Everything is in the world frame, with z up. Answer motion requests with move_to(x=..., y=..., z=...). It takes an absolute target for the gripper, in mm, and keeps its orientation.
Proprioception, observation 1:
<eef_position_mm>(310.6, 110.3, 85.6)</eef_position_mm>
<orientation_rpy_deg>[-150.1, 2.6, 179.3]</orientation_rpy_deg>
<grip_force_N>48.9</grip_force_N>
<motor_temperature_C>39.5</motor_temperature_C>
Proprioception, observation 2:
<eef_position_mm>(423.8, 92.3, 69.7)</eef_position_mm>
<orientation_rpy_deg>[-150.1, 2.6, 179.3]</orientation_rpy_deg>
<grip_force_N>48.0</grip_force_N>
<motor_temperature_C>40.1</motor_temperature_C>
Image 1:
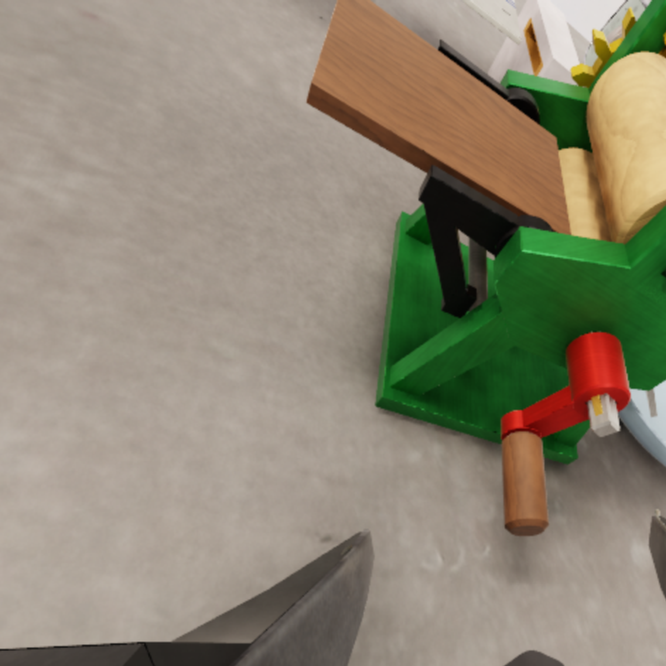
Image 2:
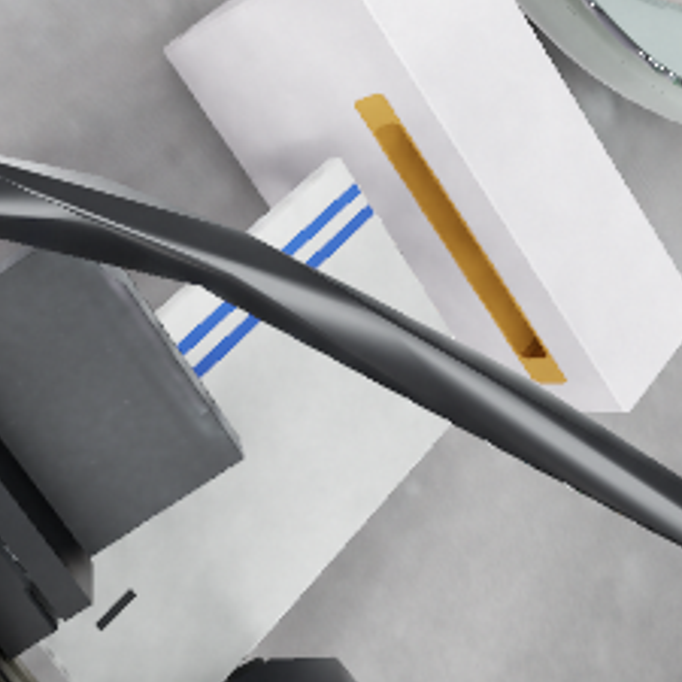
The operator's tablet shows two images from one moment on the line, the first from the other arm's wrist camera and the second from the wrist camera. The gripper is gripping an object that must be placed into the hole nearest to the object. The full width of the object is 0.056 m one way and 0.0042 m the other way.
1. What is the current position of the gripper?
(423.8, 92.3, 69.7)
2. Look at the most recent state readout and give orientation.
[-150.1, 2.6, 179.3]
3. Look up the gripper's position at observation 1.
(310.6, 110.3, 85.6)
